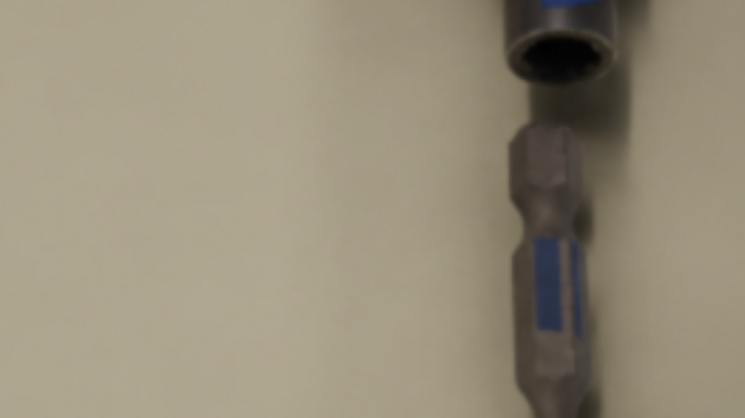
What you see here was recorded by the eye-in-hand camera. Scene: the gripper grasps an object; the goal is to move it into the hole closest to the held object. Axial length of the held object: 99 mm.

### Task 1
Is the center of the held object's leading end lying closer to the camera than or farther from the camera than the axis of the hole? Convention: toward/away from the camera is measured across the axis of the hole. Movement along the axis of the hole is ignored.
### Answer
Farther
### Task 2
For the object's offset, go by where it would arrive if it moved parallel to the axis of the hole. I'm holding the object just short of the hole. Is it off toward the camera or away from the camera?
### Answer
It's off away from the camera.
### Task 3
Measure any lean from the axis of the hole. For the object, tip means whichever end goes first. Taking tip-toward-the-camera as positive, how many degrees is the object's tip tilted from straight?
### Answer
-2.4 degrees
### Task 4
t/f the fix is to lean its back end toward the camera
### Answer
false
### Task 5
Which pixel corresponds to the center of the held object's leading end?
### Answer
(544, 134)
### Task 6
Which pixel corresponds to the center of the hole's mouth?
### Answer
(561, 59)
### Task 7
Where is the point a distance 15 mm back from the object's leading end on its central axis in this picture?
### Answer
(549, 278)
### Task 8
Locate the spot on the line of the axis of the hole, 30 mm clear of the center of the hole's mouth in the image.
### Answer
(573, 378)
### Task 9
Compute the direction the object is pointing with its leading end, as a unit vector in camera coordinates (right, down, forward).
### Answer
[-0.04, -0.97, 0.25]
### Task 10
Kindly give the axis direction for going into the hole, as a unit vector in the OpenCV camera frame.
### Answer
[-0.03, -0.98, 0.21]
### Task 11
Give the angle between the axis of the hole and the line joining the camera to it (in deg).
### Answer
59.9
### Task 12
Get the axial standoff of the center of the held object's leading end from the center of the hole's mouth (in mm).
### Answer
3.0
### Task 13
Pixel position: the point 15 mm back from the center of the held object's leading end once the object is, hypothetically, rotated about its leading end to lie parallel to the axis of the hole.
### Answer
(549, 280)
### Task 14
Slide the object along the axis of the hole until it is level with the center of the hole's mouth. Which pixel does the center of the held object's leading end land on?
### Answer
(543, 106)
